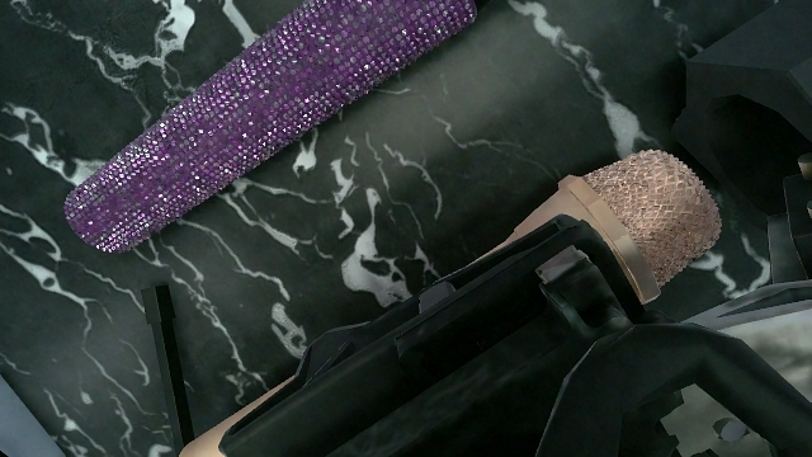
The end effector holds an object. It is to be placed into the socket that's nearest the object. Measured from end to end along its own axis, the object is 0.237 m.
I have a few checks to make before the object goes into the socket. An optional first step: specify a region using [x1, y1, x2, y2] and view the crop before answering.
[522, 20, 812, 310]
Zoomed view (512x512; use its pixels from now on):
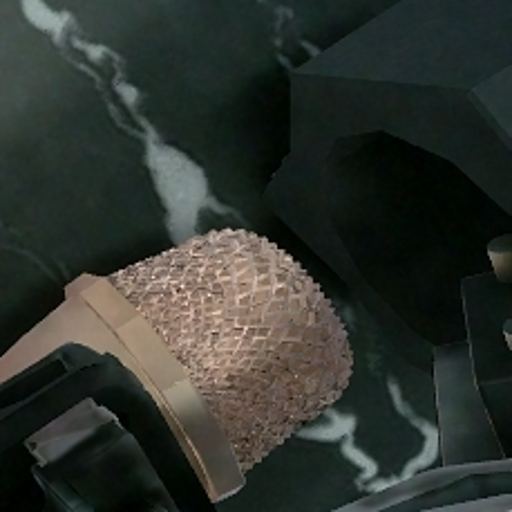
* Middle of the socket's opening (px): (428, 257)
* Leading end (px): (299, 296)
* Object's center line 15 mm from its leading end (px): (227, 338)
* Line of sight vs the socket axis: 66°
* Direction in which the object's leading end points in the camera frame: [0.82, -0.54, -0.19]
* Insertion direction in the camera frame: [0.82, -0.54, -0.20]
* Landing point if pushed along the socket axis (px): (386, 245)
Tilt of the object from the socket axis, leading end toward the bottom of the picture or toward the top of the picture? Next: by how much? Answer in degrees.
0°
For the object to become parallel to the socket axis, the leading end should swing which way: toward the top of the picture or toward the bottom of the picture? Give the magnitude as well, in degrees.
0°
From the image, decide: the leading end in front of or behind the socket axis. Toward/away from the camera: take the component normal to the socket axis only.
Behind
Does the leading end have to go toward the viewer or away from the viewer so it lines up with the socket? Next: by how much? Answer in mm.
9 mm toward
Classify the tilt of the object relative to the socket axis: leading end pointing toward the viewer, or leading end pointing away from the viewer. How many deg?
0°
